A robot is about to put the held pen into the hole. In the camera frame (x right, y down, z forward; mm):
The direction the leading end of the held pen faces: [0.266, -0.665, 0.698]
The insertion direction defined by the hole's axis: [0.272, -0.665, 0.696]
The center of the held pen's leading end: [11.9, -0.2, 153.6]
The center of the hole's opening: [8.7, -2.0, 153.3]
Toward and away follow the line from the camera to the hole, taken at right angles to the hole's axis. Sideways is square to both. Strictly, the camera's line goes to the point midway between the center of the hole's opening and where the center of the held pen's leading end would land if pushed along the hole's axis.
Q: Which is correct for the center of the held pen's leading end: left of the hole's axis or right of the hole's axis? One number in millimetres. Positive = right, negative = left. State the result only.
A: +3.6
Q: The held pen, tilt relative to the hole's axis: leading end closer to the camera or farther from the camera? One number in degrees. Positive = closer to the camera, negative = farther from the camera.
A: -0.1
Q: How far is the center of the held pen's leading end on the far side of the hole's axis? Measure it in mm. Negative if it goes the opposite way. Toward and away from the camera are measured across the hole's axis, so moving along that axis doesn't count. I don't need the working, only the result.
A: +0.8
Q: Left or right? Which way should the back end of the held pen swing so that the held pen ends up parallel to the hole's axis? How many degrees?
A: left, 0.3°
